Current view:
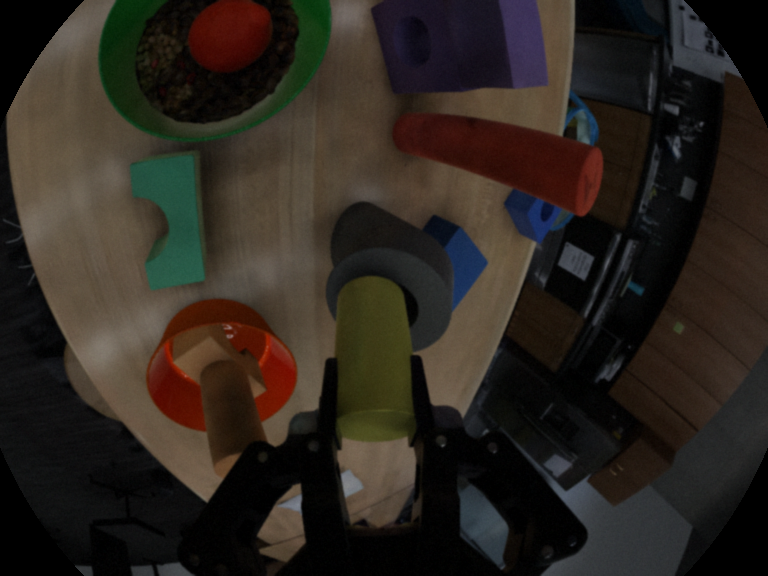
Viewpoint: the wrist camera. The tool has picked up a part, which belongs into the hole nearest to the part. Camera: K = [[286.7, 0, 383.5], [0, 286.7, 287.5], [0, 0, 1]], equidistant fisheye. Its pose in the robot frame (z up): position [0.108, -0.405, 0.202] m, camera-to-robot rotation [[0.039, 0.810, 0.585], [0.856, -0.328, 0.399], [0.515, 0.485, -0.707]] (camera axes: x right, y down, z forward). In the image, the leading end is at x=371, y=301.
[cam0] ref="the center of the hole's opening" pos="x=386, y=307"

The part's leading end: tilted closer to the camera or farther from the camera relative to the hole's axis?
closer

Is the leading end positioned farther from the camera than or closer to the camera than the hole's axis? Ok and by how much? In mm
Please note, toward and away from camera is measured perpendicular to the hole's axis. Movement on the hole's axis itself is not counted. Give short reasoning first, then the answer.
Leading end at x=371, y=301, hole at x=386, y=307
Gap along the axis ≈ 7.7 mm
Pushed straight in, it lands at x=374, y=293
Its miss has a component of 8.3 px closer to the camera
Scale that way ≈ 1.31 px/mm
Offset = 8.3 / 1.31 = 6.3 mm
Answer: 6.3 mm closer

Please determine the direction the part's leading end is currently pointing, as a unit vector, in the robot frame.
[-0.12, 0.47, -0.88]

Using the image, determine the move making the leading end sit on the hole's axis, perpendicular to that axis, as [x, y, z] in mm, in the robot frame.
[9.3, 4.5, 5.1]

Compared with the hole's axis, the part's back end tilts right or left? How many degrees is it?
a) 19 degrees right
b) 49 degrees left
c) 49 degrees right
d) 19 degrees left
a
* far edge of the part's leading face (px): x=361, y=322
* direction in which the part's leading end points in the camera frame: [-0.06, -0.68, 0.73]
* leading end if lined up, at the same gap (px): x=383, y=315
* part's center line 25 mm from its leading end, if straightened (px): x=357, y=329
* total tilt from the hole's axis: 19 degrees
